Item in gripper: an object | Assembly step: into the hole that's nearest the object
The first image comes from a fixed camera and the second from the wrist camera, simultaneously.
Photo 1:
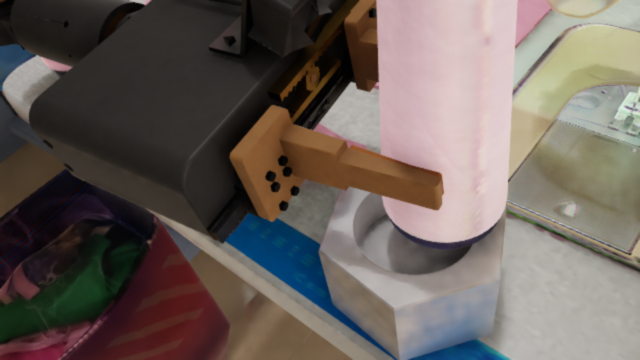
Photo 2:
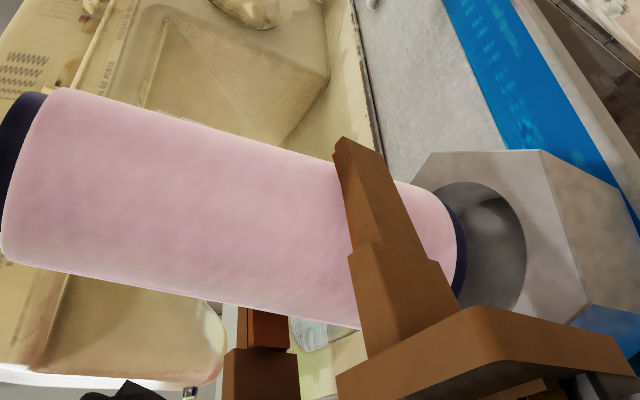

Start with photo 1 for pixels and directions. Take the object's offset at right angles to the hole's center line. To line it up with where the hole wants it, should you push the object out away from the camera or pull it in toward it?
Pull in
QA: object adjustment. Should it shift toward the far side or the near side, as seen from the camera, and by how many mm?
Near side, 9 mm
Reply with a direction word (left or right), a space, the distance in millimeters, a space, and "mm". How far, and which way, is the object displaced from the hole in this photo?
right 12 mm
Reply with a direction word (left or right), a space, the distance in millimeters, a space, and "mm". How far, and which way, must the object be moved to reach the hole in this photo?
left 12 mm
